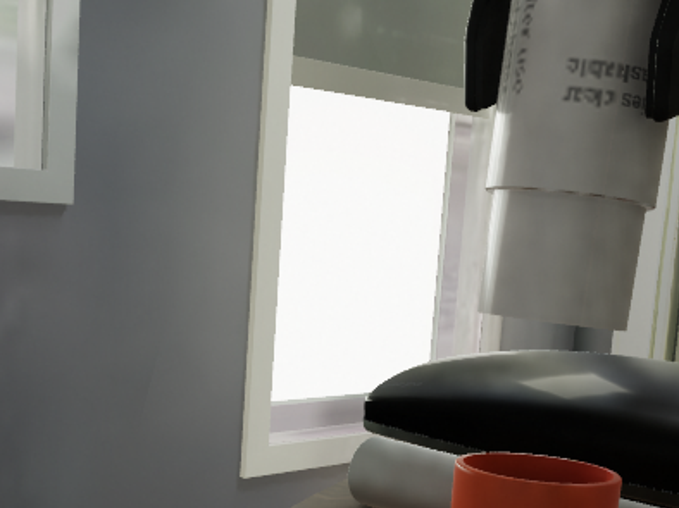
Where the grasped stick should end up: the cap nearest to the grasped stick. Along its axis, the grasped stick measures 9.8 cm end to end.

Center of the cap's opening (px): (537, 467)
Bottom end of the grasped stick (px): (551, 321)
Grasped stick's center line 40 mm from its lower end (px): (588, 64)
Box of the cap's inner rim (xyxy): [462, 453, 613, 483]
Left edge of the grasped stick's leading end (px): (477, 311)
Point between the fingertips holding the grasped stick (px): (568, 72)
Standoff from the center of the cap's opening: 23.6 mm
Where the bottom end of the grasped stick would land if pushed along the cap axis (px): (535, 467)

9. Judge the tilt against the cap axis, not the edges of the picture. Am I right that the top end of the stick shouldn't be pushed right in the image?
Yes

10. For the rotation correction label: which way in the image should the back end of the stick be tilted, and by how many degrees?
Left, 2.2°

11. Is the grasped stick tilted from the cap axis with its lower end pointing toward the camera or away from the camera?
Toward

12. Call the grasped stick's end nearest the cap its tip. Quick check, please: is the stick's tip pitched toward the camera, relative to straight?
Yes

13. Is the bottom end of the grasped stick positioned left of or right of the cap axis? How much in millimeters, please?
Left, 0.4 mm
